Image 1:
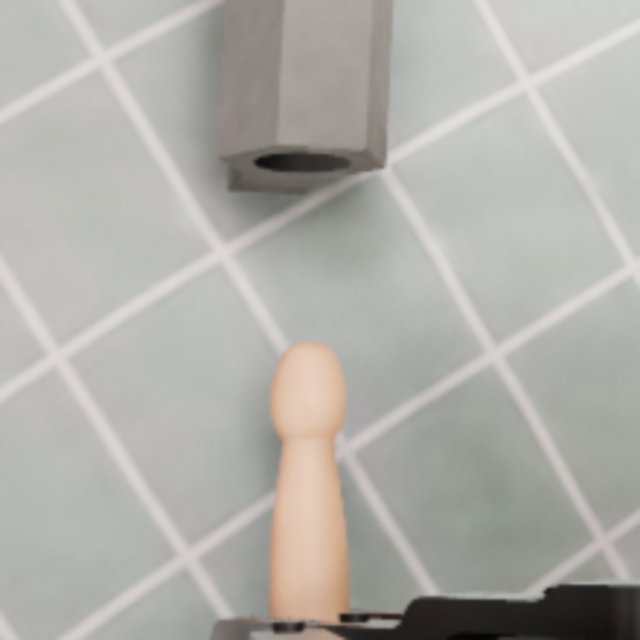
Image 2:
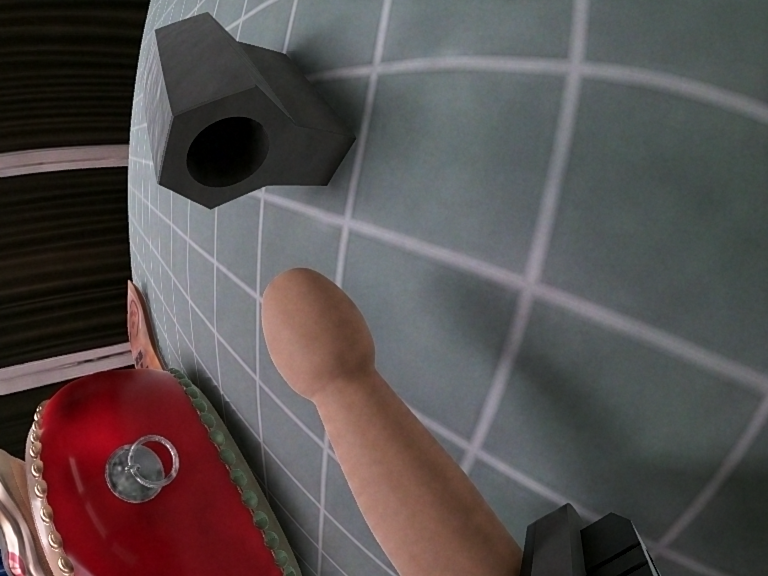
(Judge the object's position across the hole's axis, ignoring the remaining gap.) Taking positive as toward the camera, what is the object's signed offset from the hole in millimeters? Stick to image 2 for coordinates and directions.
+2.5 mm
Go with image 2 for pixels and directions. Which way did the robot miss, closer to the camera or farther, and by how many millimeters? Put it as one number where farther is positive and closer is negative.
-2.5 mm
